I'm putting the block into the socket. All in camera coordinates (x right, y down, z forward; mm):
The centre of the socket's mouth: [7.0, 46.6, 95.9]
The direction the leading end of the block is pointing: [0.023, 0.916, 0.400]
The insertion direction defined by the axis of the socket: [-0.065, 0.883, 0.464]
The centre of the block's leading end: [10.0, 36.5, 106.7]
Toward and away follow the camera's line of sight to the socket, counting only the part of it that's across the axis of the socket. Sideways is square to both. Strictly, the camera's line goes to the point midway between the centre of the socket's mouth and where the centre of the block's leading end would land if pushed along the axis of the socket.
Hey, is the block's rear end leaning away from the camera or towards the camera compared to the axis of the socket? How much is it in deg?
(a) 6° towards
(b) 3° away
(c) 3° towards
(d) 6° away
b

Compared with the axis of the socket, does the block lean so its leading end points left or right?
right

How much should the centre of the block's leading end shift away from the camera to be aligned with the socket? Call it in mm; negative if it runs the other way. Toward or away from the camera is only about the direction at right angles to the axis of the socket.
-15
